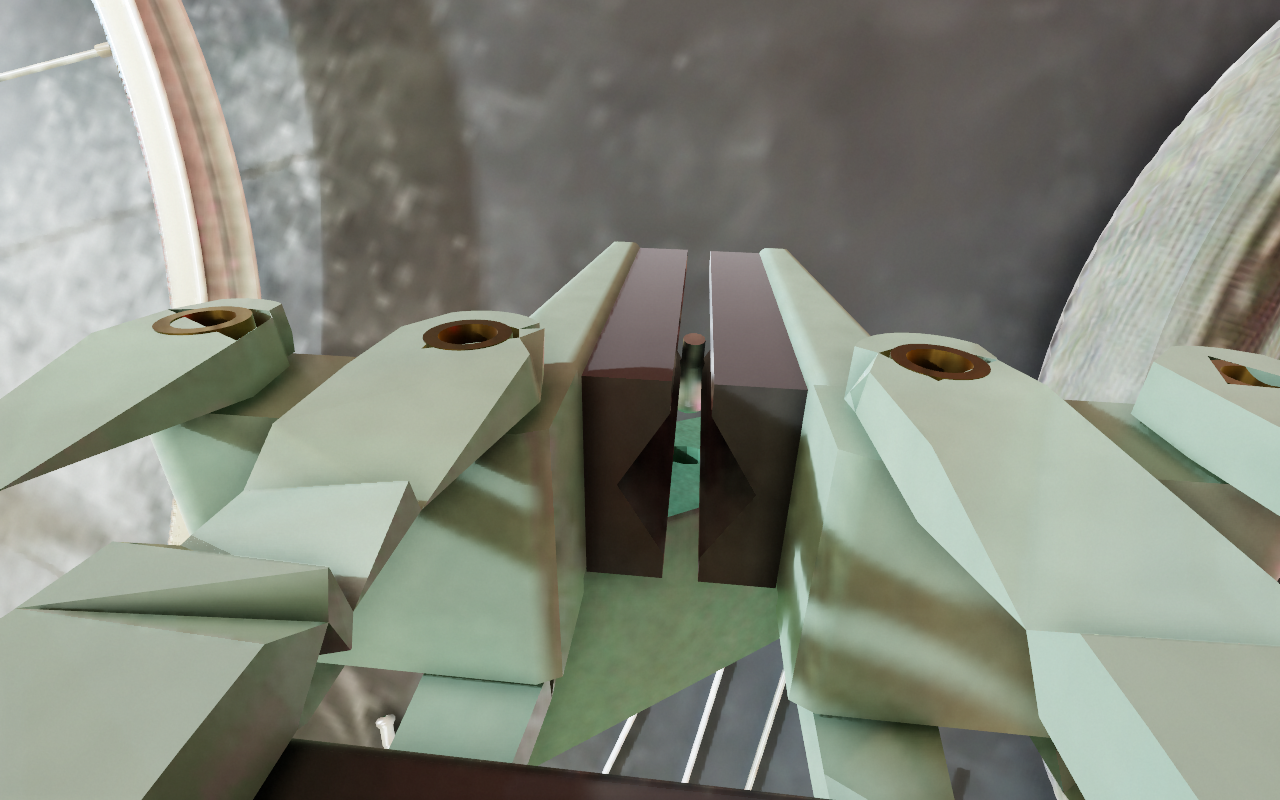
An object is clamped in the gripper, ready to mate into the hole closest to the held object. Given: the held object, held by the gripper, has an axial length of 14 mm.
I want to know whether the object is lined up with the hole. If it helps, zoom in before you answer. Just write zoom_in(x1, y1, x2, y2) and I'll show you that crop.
zoom_in(590, 340, 780, 530)
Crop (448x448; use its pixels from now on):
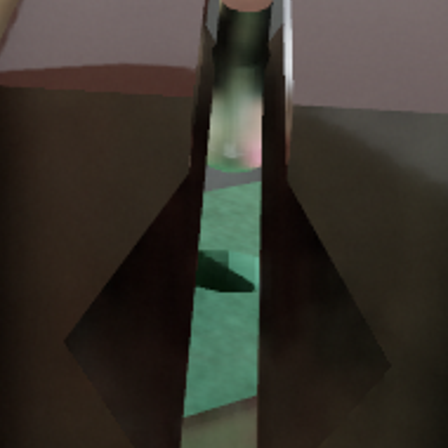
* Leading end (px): (232, 153)
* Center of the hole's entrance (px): (224, 270)
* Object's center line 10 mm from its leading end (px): (242, 40)
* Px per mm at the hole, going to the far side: 5.0
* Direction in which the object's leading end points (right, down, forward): [-0.02, 0.78, 0.62]
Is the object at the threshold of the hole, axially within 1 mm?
No
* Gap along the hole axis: 9.4 mm
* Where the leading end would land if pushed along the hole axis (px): (221, 270)
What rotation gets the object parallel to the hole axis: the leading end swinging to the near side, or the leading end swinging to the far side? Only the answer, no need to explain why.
Near side
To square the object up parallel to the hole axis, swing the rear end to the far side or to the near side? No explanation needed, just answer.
Far side
